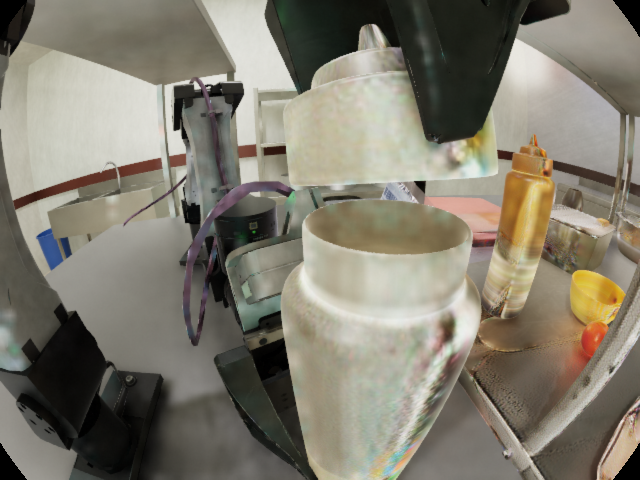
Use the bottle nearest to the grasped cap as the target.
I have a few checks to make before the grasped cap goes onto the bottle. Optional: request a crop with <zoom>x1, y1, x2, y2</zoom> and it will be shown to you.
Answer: <zoom>150, 0, 510, 360</zoom>
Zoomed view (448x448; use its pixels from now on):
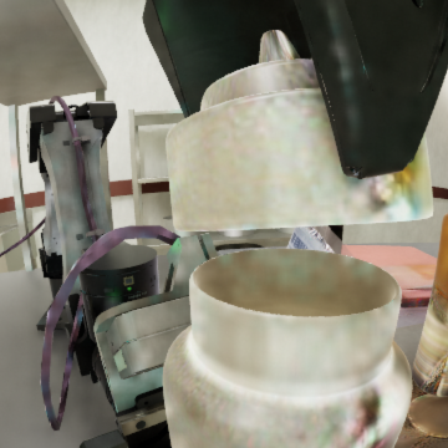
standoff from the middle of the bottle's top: 0.014 m
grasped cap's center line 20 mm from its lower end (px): [294, 132]
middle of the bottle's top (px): [296, 272]
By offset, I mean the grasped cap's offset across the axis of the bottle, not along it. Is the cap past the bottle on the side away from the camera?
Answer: No
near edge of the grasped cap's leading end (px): [302, 227]
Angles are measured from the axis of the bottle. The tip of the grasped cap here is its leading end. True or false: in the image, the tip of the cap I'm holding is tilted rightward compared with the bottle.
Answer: True
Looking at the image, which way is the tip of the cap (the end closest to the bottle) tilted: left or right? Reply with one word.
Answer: right
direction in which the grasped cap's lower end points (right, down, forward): [0.11, 0.96, 0.27]
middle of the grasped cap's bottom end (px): [303, 217]
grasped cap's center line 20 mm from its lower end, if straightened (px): [303, 130]
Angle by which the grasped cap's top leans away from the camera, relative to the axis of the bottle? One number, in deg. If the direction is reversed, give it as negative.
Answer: +5
